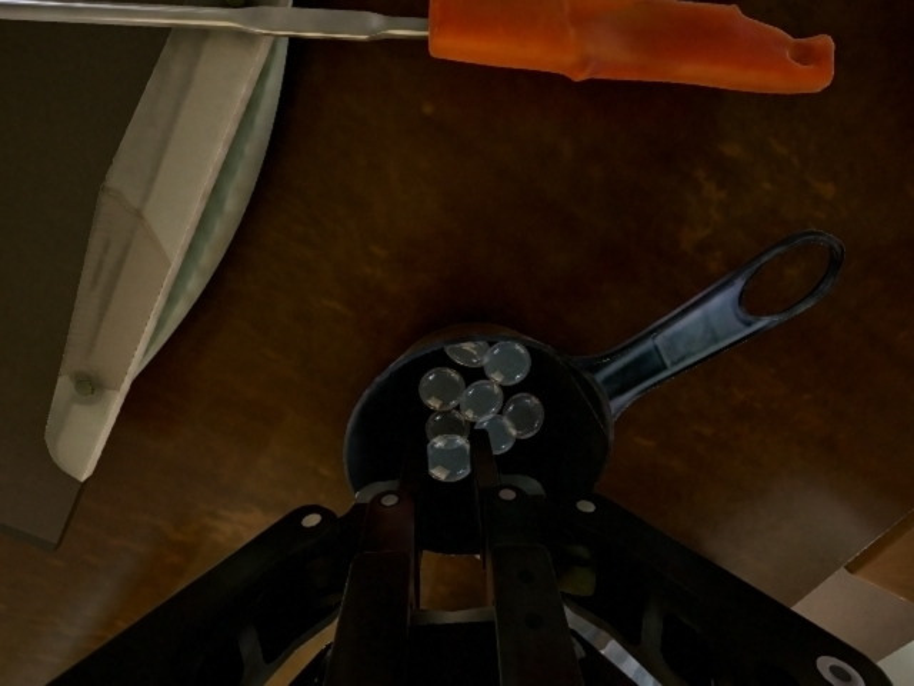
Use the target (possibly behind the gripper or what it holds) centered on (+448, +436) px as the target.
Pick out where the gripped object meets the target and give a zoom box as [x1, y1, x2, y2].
[390, 360, 540, 510]
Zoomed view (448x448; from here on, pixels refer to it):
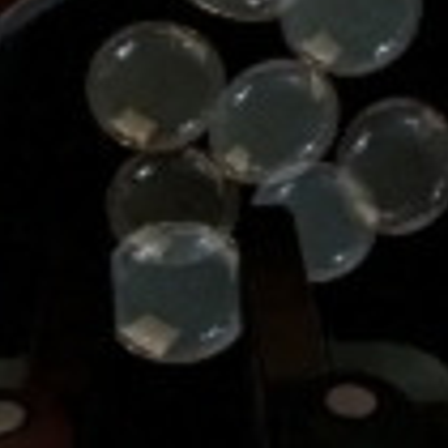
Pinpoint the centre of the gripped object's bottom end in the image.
[177, 274]
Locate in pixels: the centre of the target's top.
[174, 228]
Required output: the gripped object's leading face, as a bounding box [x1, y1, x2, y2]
[105, 213, 249, 333]
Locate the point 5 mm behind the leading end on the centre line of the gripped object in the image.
[178, 300]
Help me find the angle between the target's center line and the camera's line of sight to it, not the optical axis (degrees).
34.9
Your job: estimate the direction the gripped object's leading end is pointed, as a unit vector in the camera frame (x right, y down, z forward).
[-0.03, -0.36, 0.93]
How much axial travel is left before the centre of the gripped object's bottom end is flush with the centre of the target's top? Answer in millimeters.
16.8 mm
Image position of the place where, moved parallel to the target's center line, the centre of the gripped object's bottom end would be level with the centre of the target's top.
[173, 198]
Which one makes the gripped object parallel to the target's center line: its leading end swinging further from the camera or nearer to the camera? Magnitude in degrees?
0.8 deg nearer
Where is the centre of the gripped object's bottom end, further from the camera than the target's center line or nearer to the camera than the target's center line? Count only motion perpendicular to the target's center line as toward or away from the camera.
nearer
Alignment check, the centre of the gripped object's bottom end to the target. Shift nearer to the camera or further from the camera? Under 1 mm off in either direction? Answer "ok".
further
